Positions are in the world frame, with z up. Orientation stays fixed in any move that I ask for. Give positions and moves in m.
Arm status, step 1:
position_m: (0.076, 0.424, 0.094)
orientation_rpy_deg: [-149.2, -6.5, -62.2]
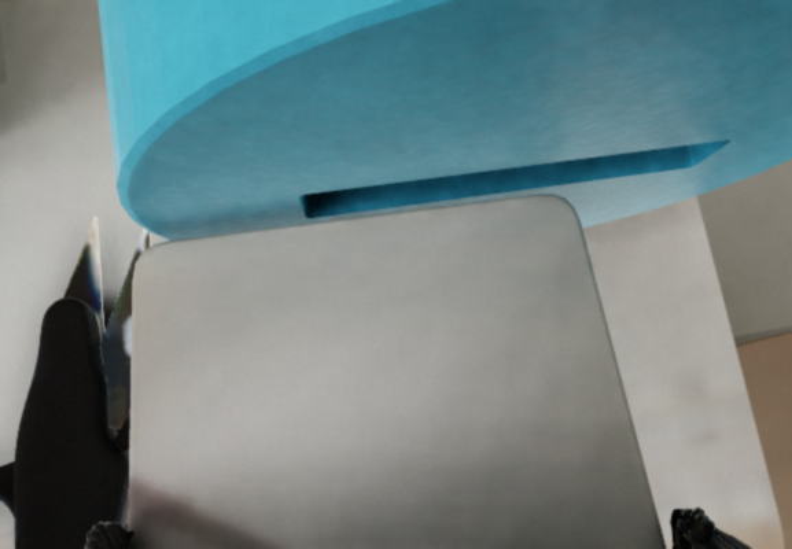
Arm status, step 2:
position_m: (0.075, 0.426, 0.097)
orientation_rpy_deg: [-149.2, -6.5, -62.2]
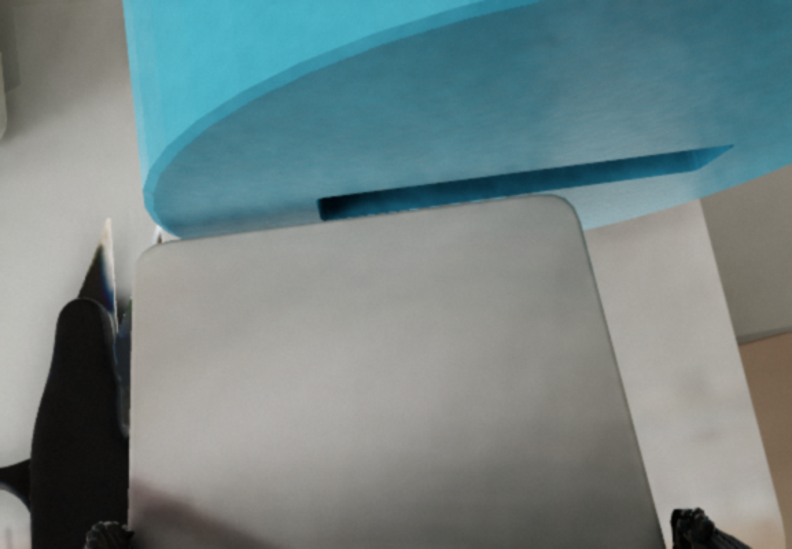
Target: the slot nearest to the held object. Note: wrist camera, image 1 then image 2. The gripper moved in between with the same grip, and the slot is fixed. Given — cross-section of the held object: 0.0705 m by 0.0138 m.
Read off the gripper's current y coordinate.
0.426
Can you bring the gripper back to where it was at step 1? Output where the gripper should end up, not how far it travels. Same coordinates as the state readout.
(0.076, 0.424, 0.094)
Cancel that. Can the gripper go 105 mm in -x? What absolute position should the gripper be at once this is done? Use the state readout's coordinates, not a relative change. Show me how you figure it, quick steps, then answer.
Now at (0.075, 0.426, 0.097)
Move by (-0.105, 0.000, 0.000)
x: 0.075 - 0.105 = -0.030
y: 0.426 + 0.000 = 0.426
z: 0.097 + 0.000 = 0.097
Answer: (-0.030, 0.426, 0.097)
